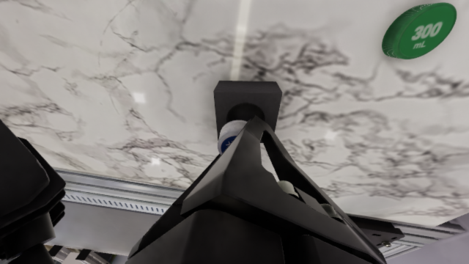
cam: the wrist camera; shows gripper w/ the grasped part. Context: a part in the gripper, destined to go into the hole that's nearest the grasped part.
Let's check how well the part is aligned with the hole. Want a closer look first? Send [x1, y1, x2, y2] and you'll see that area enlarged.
[180, 60, 280, 160]
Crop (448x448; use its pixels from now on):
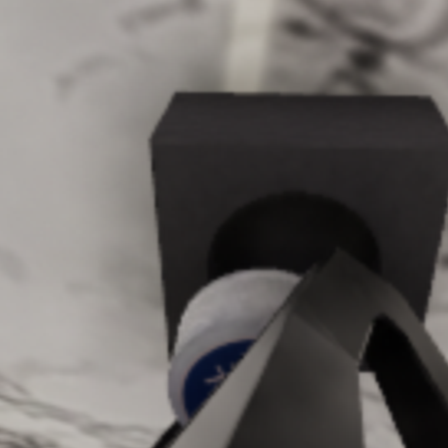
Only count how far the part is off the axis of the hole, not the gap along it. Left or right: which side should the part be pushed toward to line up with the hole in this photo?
right
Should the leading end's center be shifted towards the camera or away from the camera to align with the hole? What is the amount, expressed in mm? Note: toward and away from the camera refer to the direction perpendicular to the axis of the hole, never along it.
towards, 8 mm
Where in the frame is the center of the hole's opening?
(293, 272)
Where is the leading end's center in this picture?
(264, 343)
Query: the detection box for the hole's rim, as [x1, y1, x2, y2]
[206, 191, 380, 341]
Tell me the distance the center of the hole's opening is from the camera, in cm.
11.8 cm
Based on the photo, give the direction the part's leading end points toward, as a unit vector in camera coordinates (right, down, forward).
[0.08, -0.58, 0.81]
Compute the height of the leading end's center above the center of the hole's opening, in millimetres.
11 mm
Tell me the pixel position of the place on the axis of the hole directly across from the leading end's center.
(292, 307)
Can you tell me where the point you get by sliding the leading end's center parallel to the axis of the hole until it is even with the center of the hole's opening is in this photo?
(267, 307)
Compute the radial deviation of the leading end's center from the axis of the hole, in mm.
9 mm
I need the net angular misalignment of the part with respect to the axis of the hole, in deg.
1°
